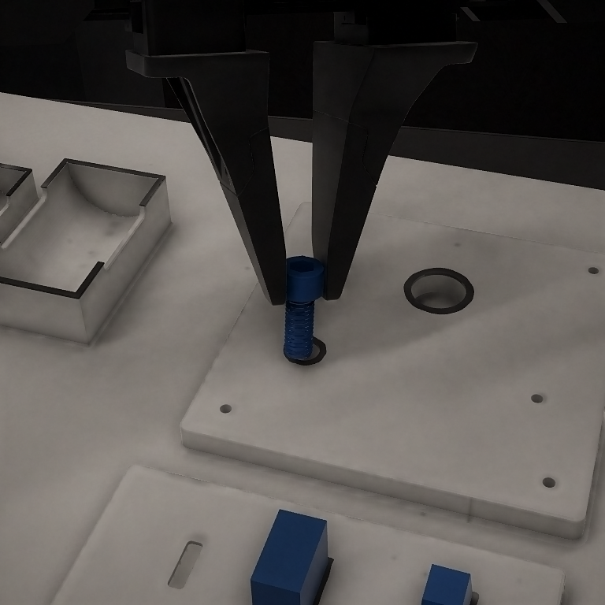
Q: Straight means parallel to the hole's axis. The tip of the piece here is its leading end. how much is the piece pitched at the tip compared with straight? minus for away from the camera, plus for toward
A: +11°
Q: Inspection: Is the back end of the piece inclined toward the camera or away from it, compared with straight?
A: The back end is inclined 11° away from the camera.
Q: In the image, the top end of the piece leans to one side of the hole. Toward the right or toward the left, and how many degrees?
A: Toward the right, 4°
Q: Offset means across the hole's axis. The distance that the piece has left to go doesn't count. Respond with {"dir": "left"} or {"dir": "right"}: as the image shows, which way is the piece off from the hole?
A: {"dir": "left"}
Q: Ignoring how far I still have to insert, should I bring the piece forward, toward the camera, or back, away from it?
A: I should bring it back.
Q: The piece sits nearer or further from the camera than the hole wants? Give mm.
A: Nearer, 5.0 mm.
